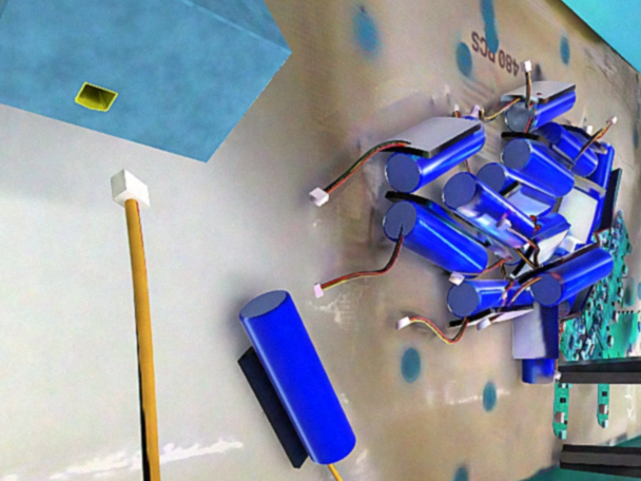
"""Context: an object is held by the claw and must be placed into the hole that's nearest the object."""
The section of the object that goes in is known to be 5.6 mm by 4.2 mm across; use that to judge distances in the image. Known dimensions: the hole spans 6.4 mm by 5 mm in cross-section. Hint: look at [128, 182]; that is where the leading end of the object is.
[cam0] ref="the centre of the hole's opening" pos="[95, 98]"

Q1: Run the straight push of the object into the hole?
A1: No. Tilt the object's back end 4.8 degrees right and 8.1 degrees to the far side, pivoting on its leading end. Twist it 18.8 degrees counterclockwise, as seen from its back end. Shift the object 6.3 mm to the far side. Then push it straight in.
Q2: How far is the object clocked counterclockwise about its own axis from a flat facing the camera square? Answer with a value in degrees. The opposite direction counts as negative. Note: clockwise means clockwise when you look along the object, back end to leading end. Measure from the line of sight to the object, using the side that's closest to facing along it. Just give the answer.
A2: 34.9
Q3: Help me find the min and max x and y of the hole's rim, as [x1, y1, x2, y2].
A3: [77, 84, 114, 109]
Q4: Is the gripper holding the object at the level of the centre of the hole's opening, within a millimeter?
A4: no
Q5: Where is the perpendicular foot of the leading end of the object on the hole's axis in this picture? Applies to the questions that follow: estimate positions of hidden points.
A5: [134, 205]
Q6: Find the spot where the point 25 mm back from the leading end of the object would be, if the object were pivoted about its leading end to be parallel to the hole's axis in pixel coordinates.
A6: [170, 298]
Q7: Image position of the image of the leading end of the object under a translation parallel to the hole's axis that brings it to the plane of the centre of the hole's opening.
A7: [88, 72]
